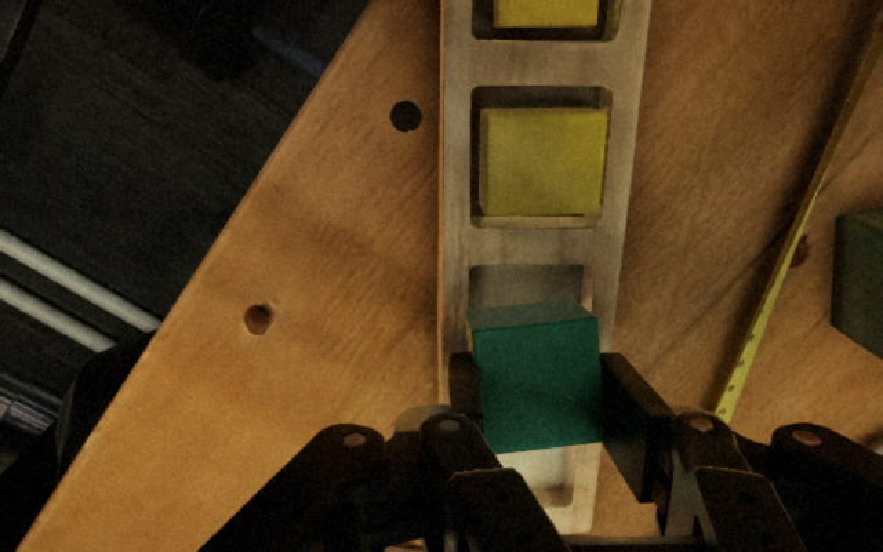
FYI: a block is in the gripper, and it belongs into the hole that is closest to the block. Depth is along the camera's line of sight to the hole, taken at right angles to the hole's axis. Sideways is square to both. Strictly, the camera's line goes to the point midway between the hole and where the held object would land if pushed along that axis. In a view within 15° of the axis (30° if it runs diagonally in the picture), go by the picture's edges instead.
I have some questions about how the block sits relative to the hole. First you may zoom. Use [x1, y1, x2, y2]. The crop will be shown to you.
[360, 210, 630, 480]
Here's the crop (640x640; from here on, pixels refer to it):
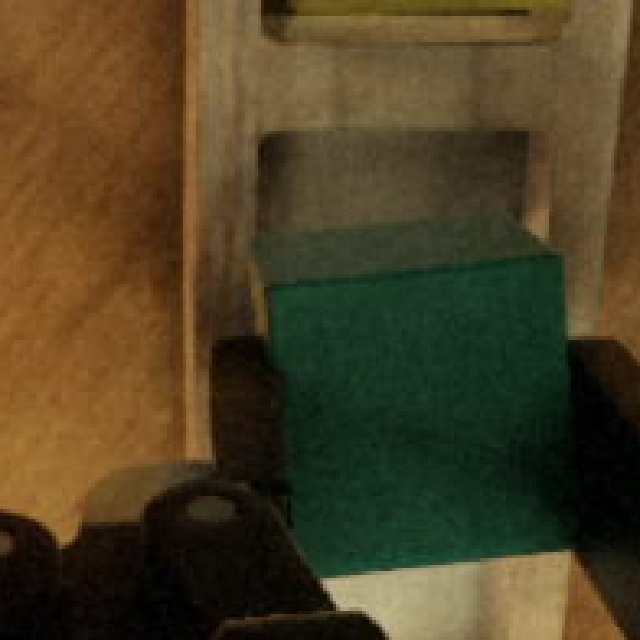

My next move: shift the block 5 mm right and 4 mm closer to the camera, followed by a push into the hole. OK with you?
Not yet. Tilt the block's tail end 4.1° left and 9.9° farther from the camera, pivoting on its leading end. Turn it 6.2° clockwise, as seen from its tail end. Then make that move, and slide it straight in.

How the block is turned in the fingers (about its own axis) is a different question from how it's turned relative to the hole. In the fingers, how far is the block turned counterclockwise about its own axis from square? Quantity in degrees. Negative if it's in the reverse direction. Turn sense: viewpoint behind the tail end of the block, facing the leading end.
6.7

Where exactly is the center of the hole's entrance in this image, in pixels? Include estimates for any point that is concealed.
(399, 273)

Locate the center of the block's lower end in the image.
(388, 355)

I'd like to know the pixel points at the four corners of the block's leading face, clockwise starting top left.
(246, 236), (507, 207), (525, 469), (272, 499)

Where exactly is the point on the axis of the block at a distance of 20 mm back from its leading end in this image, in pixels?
(420, 410)

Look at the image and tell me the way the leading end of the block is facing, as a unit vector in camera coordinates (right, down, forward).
[-0.04, -0.17, 0.98]

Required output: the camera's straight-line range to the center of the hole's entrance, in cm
19.0 cm

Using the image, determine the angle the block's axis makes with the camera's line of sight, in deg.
20.3°

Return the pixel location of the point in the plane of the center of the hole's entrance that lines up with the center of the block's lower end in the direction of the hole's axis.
(374, 314)

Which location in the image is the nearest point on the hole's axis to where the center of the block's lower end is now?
(415, 312)
